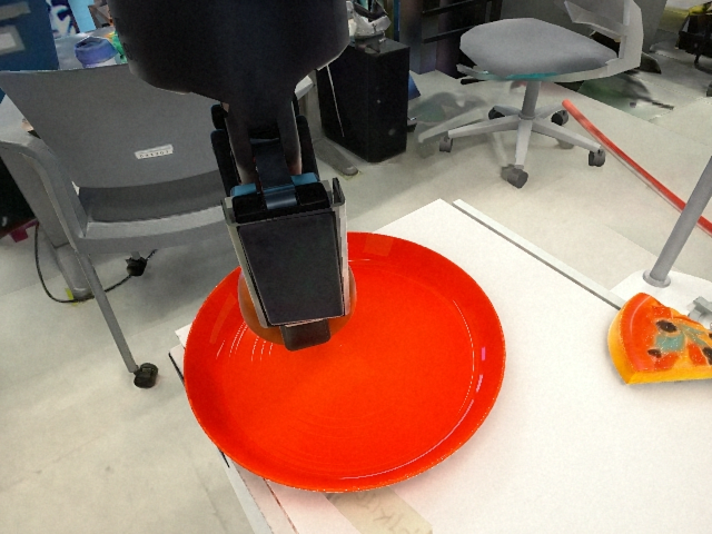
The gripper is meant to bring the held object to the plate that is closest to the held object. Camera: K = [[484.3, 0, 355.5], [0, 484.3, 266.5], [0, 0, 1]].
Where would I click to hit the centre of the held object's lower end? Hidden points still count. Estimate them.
[298, 301]

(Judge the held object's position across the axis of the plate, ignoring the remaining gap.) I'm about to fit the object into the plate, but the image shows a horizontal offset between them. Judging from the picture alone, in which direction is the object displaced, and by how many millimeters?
Left, 23.8 mm.

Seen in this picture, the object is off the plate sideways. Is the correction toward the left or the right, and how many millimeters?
Toward the right, 23.8 mm

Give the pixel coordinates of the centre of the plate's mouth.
[345, 331]

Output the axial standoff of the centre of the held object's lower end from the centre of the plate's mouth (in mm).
32.0

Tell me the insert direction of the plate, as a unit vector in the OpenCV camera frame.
[0.04, 0.74, 0.68]

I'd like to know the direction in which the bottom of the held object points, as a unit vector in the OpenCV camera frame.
[-0.03, 0.74, 0.67]

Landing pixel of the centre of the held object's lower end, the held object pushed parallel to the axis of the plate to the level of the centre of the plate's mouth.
[304, 340]

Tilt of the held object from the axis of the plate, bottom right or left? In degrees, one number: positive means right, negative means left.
-3.6

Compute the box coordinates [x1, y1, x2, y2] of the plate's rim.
[188, 235, 502, 487]
